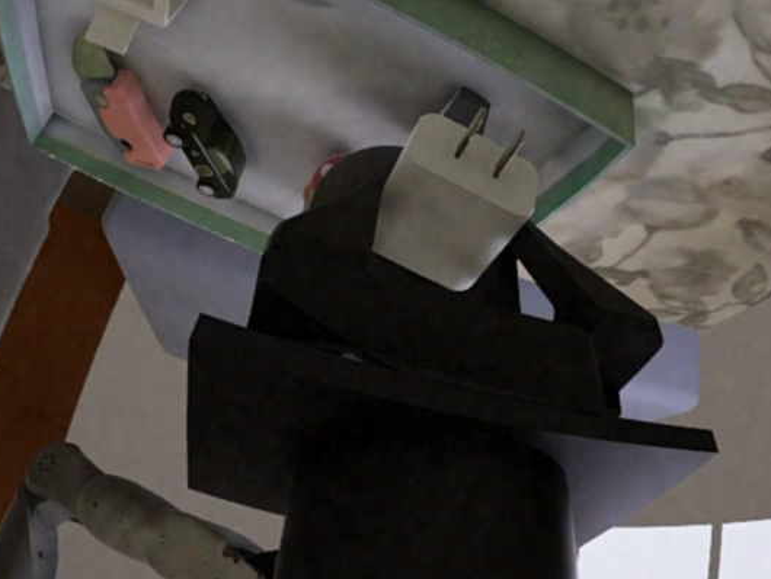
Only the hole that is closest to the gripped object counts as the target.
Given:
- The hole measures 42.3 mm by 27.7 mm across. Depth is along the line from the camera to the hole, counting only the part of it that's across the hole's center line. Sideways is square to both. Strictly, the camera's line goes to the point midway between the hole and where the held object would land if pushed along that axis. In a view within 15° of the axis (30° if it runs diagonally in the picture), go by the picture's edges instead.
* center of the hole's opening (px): (412, 238)
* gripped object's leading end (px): (422, 244)
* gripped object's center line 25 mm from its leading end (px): (452, 198)
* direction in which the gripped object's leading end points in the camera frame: [-0.43, 0.64, 0.64]
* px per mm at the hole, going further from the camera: 2.4
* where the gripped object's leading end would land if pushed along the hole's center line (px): (415, 250)
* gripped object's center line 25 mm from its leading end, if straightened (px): (457, 215)
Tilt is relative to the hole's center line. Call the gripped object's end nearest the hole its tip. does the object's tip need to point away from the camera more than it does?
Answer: yes
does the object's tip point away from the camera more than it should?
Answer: no
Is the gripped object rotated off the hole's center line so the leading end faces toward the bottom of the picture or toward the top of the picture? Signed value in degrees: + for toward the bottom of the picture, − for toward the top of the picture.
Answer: 11.0
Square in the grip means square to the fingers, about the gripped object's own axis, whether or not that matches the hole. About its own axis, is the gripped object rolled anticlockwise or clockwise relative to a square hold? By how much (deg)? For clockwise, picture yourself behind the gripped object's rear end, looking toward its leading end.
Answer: 9.5 degrees clockwise
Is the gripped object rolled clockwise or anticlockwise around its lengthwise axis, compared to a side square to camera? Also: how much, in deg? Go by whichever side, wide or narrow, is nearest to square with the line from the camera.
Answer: 10.0 degrees anticlockwise
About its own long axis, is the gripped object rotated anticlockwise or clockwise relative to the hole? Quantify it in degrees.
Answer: 0.4 degrees anticlockwise
